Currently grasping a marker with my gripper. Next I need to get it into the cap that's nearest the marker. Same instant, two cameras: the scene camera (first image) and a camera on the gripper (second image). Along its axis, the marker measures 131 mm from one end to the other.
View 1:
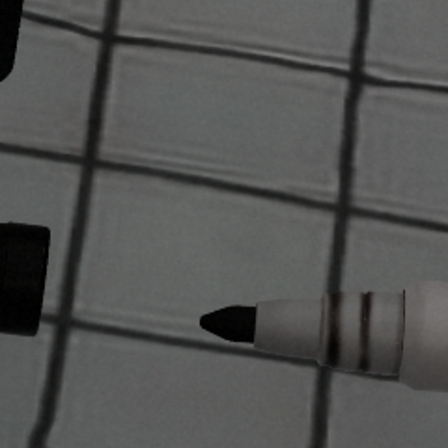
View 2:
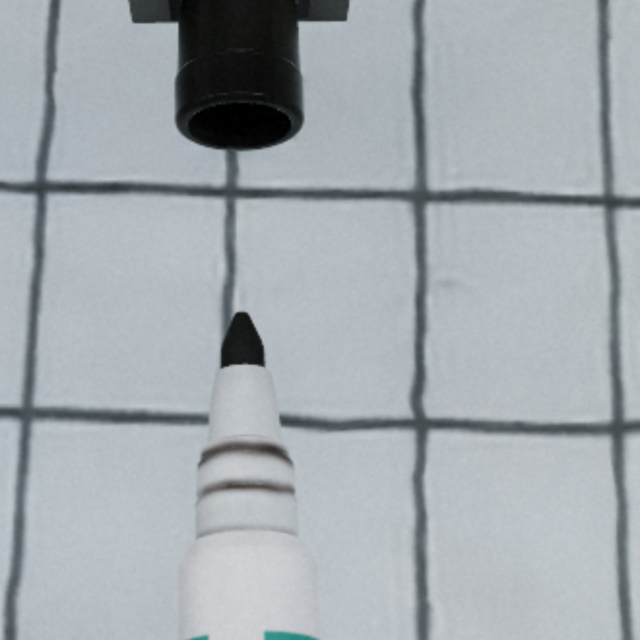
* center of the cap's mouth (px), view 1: x=44, y=282
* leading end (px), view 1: x=199, y=321
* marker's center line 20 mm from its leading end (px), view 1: x=337, y=330
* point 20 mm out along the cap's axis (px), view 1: x=182, y=299
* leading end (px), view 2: x=241, y=312
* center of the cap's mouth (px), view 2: x=239, y=126
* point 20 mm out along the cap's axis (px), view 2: x=241, y=277
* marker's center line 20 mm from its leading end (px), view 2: x=245, y=469
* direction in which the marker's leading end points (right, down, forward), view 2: [-0.03, -0.93, 0.37]
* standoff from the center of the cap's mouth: 23.1 mm
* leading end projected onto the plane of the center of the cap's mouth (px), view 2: x=239, y=139
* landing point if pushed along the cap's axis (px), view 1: x=41, y=301
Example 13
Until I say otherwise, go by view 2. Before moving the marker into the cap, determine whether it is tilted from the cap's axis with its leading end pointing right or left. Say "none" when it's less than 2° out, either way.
none
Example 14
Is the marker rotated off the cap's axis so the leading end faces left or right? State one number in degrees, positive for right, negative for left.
-1
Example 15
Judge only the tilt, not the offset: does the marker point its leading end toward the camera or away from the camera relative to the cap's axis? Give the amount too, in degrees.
away, 4°
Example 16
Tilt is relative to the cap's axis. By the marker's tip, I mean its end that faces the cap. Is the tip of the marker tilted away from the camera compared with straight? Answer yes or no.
yes
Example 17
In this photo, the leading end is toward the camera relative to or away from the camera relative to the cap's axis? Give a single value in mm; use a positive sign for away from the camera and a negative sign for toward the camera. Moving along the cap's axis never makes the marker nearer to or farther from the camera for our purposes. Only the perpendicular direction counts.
4.0
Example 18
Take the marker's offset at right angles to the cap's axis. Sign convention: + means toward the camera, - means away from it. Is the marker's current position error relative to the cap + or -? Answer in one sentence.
The error is -.
